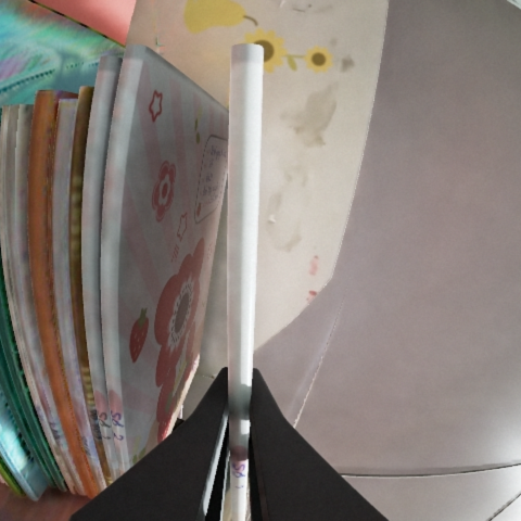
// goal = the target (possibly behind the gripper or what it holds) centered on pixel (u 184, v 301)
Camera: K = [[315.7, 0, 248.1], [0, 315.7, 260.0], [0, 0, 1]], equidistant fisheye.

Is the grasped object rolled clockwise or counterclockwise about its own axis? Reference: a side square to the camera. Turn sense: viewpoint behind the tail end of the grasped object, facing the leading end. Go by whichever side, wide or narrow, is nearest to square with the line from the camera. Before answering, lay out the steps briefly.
Across its leading end, its midline runs from (236, 443) to (241, 100)
Square to the camera, that would run from (233, 502) to (243, 139)
So it's rolled about 32° counterclockwise
Answer: counterclockwise
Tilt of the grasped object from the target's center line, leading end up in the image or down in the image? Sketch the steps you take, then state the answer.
Leading end at (237, 320)
10 mm back along its center line: (256, 321)
If it were straight, that would be at (255, 324)
The difference has a component of 3.6 px up in the image
At about 1.91 px/mm, that's 3.6 / 1.91 = 1.9 mm
Its tail end leans asin(1.9 / 10) = 11° that way, so its leading end points down in the image
Answer: down
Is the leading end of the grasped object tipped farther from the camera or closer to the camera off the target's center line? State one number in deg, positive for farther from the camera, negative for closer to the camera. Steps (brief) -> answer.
If it were straight, the grasped object would be seen about 88° from end-on
It's seen about 89° from end-on
Its tail end leans 89 - 88 = 1° farther from the camera, so its leading end points closer to the camera
Answer: -1
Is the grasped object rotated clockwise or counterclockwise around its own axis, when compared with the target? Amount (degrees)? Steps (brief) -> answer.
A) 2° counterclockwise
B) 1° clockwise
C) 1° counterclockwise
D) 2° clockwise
Across its leading end, its midline runs from (236, 443) to (241, 100)
Matched to the target, that would run from (236, 447) to (241, 101)
So it's rolled about 2° counterclockwise
Answer: A
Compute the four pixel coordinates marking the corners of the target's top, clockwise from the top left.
(147, 42), (238, 117), (198, 364), (137, 516)
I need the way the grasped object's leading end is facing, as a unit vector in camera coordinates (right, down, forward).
[-1.00, -0.03, -0.01]
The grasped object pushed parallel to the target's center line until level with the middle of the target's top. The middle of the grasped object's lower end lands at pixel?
(181, 307)
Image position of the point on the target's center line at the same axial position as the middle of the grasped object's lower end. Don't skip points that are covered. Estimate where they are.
(238, 314)
